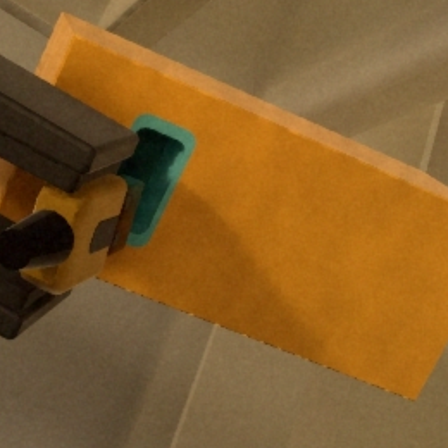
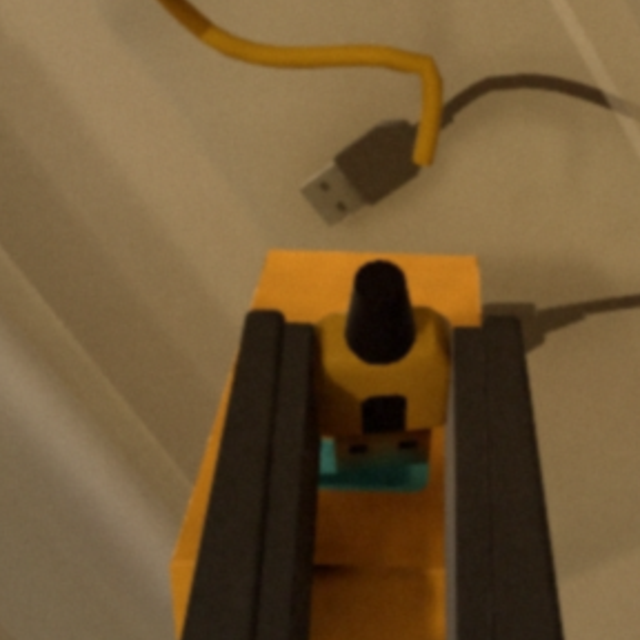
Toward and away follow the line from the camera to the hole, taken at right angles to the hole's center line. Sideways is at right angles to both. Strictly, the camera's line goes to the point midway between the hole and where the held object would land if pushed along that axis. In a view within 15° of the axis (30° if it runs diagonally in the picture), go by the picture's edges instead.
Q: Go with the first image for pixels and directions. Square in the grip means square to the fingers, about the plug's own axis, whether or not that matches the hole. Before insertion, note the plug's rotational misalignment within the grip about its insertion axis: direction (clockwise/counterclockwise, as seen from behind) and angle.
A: Counterclockwise, 7°

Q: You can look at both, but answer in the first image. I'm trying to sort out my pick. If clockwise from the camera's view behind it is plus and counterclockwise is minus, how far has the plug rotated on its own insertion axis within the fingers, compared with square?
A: -7°

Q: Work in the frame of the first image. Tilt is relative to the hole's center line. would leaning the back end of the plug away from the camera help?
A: yes

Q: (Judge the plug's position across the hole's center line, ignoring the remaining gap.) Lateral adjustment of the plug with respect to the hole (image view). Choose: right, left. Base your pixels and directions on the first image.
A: Right

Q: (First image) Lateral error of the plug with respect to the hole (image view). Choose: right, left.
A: Left

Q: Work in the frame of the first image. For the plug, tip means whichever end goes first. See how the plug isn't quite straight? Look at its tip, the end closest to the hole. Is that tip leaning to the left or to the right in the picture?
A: Right

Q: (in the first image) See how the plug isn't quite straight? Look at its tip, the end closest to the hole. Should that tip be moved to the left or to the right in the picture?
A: Left

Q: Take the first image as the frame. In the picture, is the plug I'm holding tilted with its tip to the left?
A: No

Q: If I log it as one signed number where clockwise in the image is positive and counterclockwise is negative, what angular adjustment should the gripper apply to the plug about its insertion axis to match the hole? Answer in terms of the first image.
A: 8°

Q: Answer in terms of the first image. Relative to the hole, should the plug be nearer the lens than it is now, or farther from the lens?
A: Nearer
